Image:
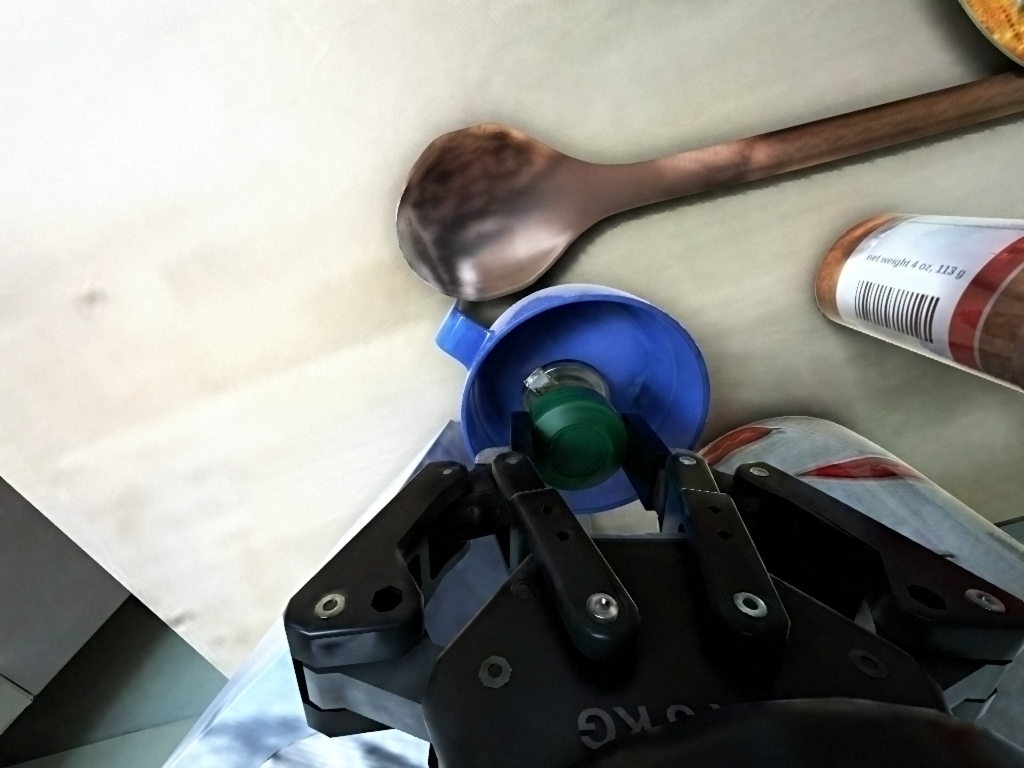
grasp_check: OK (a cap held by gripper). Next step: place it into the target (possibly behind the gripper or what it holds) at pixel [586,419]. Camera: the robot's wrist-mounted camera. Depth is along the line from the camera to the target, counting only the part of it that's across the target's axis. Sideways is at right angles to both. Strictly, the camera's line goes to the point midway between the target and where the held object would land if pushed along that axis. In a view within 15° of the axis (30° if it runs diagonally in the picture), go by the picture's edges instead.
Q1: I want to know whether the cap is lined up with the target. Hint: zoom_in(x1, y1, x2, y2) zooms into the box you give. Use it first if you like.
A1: zoom_in(300, 60, 860, 620)
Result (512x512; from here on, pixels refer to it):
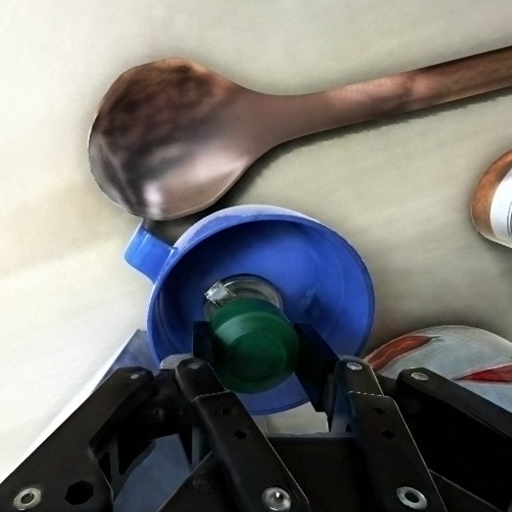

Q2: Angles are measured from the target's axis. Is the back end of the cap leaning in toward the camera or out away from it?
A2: toward

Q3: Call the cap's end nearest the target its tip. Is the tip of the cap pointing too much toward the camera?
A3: No
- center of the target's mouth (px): [261, 328]
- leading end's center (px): [247, 337]
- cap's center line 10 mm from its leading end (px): [251, 348]
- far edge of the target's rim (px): [290, 406]
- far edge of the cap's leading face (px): [260, 370]
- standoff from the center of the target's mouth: 3 mm
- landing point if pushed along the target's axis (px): [246, 334]
